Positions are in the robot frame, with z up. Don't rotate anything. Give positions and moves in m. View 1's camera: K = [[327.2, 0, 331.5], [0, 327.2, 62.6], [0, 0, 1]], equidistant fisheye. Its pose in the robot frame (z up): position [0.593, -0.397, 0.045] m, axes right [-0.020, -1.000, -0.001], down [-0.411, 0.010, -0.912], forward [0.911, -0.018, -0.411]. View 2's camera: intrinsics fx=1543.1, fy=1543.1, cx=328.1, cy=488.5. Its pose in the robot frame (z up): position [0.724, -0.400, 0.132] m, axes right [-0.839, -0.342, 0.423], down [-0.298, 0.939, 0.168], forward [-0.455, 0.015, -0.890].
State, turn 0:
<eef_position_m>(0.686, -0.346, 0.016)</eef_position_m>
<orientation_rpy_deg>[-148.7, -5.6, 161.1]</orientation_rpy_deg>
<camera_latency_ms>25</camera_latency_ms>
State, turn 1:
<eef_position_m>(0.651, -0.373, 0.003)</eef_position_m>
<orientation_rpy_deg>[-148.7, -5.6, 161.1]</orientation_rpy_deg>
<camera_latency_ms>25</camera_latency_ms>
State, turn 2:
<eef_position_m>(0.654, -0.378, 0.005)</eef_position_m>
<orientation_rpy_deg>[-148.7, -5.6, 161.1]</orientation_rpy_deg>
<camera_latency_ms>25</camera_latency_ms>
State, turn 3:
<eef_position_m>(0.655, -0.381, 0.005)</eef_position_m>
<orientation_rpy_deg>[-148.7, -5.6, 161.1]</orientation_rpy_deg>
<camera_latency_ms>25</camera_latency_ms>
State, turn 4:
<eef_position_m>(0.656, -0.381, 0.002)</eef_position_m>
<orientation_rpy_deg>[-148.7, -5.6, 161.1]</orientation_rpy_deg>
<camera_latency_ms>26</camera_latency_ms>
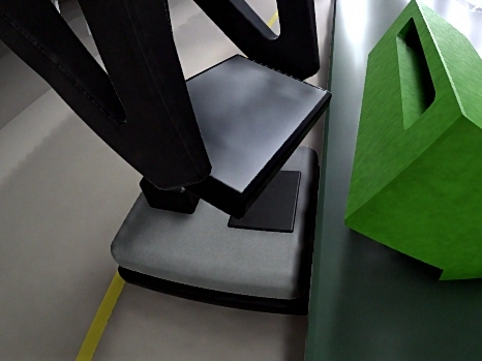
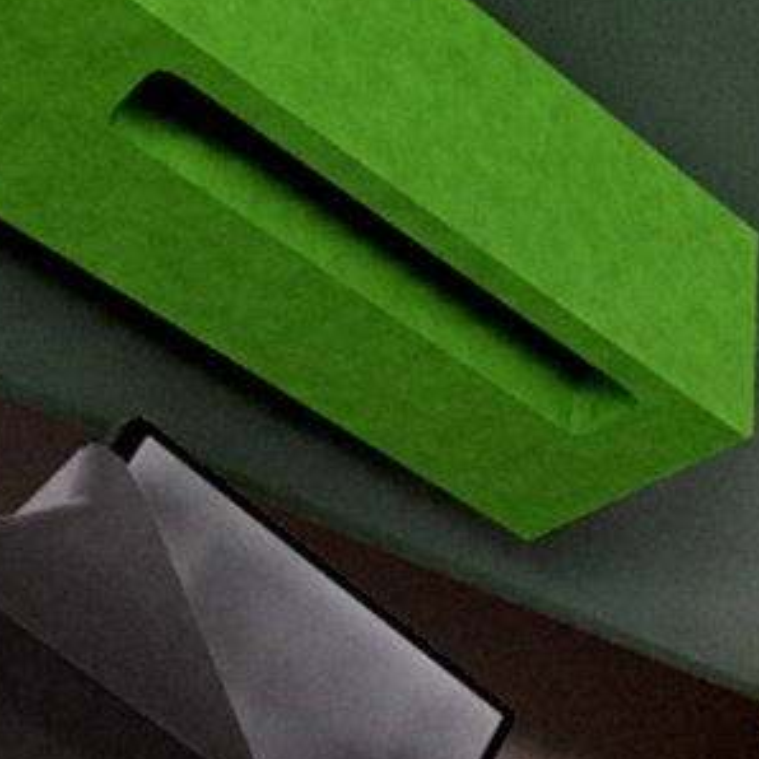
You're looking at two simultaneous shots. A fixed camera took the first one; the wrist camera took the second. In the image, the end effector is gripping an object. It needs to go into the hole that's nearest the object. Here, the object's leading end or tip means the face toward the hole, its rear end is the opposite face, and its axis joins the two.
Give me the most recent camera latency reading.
26 ms

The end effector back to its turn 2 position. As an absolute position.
(0.654, -0.378, 0.005)

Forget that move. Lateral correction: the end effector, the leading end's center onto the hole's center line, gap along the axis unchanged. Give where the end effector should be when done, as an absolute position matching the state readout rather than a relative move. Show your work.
Now at (0.656, -0.381, 0.002)
Move by (0.014, -0.018, 0.022)
x: 0.656 + 0.014 = 0.670
y: -0.381 - 0.018 = -0.399
z: 0.002 + 0.022 = 0.024
Answer: (0.670, -0.399, 0.024)
